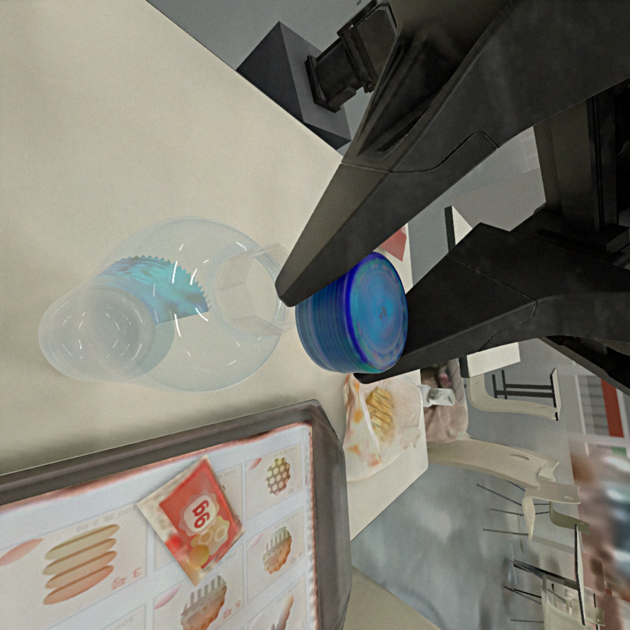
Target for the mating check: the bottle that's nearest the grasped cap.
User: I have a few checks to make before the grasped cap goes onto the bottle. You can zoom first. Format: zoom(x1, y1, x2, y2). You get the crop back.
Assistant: zoom(170, 150, 430, 410)
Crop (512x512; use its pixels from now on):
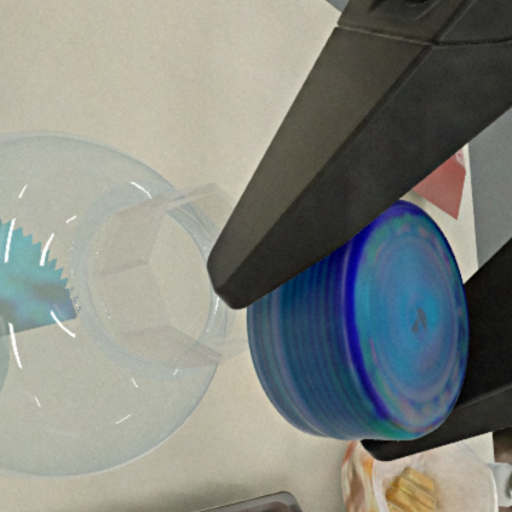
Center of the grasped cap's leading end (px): [325, 325]
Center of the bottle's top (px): [217, 271]
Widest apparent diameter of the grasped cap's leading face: 221 px
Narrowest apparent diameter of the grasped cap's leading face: 141 px
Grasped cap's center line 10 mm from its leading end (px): [381, 320]
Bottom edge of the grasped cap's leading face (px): [343, 431]
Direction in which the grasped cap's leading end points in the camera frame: [-0.72, 0.08, 0.69]
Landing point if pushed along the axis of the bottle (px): [266, 334]
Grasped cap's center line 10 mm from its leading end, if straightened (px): [383, 317]
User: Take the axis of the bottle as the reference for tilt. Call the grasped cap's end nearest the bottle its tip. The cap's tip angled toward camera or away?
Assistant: away
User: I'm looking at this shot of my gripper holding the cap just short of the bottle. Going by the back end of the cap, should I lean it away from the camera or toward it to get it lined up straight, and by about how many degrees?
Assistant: Away from the camera, 3°
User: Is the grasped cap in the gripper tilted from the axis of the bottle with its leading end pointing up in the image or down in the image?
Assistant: Up
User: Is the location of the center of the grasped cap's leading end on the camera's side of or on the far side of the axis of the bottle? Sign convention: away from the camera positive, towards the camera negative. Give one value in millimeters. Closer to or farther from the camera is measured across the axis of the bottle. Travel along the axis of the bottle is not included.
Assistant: +7.9
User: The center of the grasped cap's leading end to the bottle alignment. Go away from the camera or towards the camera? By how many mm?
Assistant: 7.9 mm towards
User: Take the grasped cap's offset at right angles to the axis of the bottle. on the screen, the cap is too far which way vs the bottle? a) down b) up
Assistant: a
